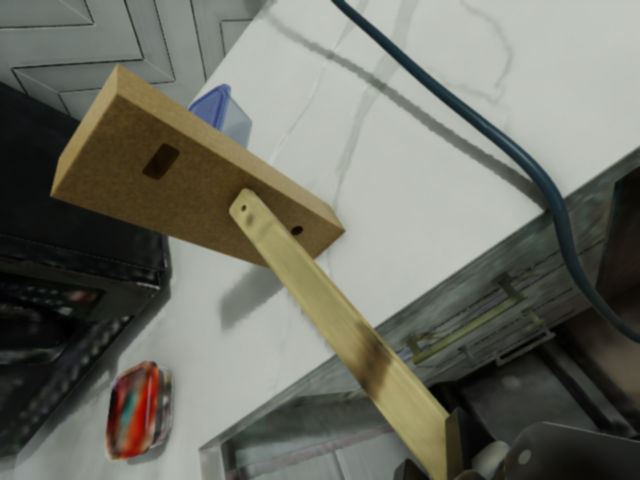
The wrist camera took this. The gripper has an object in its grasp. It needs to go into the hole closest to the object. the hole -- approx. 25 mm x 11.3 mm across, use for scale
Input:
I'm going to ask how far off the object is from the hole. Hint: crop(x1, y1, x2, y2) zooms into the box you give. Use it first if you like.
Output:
crop(180, 150, 320, 290)
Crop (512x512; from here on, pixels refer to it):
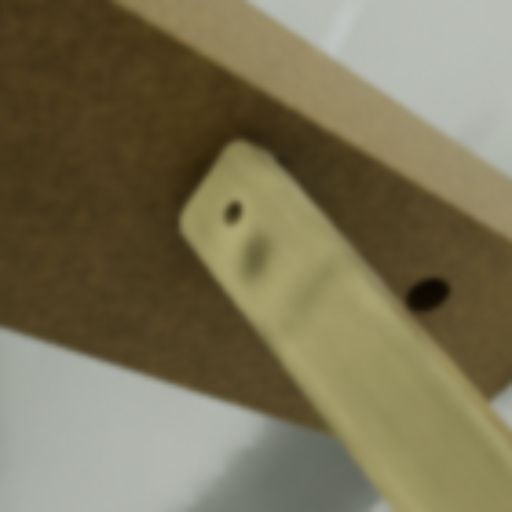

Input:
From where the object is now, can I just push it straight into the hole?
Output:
Not yet. Tilt the object's back end 12° left and 3° farther from the camera, pivoting on its leading end. Move the object 1.0 mm right and 5.9 mm farther from the camera. Then slide it straight in.
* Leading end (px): [218, 183]
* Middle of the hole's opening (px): [228, 195]
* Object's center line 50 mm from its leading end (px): [339, 330]
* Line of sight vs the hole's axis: 41°
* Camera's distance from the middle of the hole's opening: 23.9 cm
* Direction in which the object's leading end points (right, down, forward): [-0.57, -0.58, 0.59]
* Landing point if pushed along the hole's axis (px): [215, 175]
